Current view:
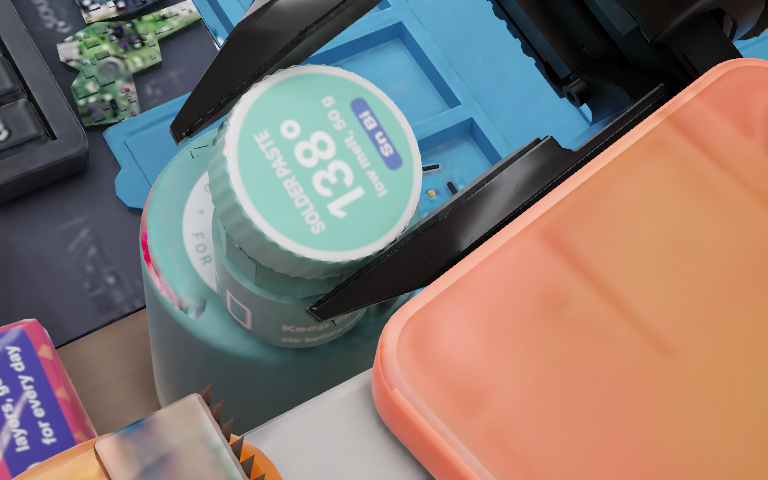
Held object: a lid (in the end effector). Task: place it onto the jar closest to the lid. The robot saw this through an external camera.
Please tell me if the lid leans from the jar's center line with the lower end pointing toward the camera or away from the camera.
away

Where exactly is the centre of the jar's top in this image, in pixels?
(302, 203)

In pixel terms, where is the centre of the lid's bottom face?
(305, 180)

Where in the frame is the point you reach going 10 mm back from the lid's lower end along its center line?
(323, 164)

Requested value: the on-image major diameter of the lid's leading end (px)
203 px

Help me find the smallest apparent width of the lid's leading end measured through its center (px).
182 px

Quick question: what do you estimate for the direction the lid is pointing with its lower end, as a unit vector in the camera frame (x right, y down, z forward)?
[-0.37, 0.25, 0.89]

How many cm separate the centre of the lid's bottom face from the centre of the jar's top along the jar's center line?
0.8 cm

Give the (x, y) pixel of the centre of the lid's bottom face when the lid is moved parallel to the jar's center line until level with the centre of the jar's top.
(303, 204)

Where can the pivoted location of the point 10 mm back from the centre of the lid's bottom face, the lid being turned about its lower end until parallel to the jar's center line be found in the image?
(308, 151)
